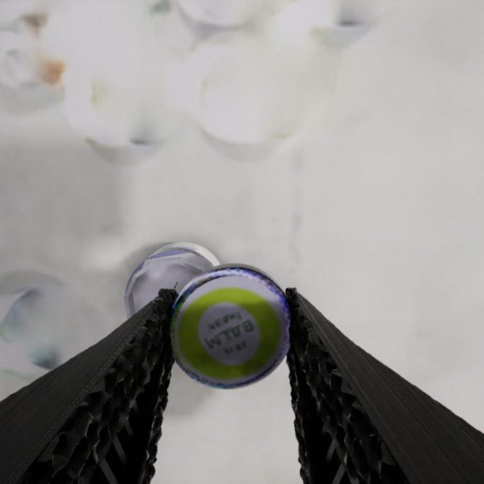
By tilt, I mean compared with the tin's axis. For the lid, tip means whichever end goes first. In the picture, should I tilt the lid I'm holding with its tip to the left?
Yes
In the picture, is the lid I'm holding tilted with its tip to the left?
No
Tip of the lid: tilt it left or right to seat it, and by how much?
Left by 2°
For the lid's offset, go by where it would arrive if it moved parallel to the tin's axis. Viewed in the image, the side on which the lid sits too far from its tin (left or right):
Right
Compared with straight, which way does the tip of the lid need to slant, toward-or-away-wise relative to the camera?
Toward the camera
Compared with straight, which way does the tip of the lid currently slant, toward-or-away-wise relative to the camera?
Away from the camera
